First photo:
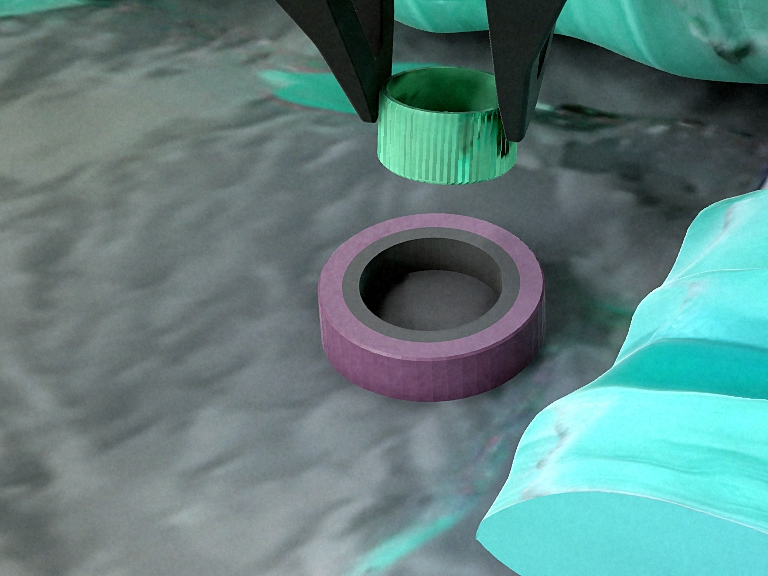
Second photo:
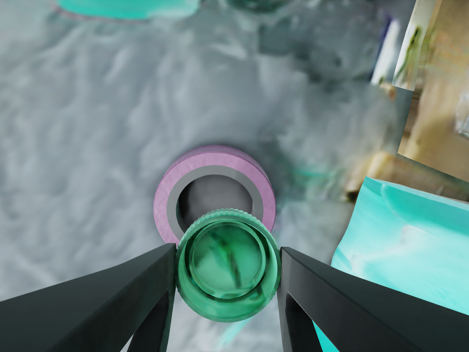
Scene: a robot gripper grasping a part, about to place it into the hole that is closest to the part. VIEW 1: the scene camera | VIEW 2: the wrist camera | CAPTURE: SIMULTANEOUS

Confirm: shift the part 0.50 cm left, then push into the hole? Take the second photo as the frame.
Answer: No. Swing the part's tail end 16.3° away from the camera, pivoting on its leading end. Then make that move, and guide it straight in.
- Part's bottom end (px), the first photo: (446,159)
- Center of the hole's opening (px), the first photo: (431,283)
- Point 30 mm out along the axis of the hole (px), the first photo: (426,183)
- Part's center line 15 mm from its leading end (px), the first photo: (449,97)
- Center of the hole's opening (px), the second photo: (215,211)
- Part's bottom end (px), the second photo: (227,255)
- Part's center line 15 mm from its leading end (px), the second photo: (227,267)
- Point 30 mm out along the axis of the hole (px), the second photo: (212,244)
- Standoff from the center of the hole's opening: 3.75 cm
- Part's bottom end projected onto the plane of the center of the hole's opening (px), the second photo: (226,211)
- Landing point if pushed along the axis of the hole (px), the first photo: (451,285)

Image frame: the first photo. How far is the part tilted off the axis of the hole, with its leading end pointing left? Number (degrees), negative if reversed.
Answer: 4.1

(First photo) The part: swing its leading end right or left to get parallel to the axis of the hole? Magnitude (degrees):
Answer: Right, 4.1°
